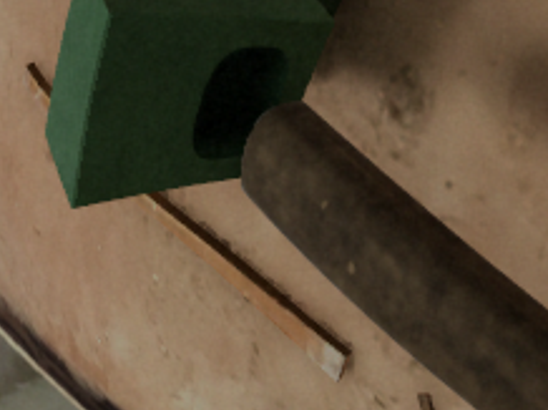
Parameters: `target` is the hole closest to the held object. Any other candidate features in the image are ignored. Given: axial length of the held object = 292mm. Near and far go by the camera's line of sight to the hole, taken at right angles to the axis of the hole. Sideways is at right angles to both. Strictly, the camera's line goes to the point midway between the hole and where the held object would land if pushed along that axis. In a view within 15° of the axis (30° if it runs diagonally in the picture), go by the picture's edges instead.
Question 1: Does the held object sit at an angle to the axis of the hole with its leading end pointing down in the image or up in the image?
Down
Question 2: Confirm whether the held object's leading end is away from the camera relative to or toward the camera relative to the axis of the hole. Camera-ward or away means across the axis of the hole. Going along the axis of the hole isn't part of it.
Away
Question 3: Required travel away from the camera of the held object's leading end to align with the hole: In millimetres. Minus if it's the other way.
-3.6
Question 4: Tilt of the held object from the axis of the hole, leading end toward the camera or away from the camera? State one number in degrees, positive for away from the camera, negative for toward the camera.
-7
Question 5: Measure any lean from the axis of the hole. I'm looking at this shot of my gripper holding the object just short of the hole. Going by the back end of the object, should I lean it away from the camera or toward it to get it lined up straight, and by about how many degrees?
Toward the camera, 7°
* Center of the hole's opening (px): (240,104)
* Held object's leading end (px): (266,140)
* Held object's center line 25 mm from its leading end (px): (328,201)
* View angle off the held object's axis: 54°
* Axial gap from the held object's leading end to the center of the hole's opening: 12.2 mm
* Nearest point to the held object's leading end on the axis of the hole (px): (259,133)
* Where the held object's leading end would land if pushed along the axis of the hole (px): (247,111)
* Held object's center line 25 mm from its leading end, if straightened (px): (313,206)
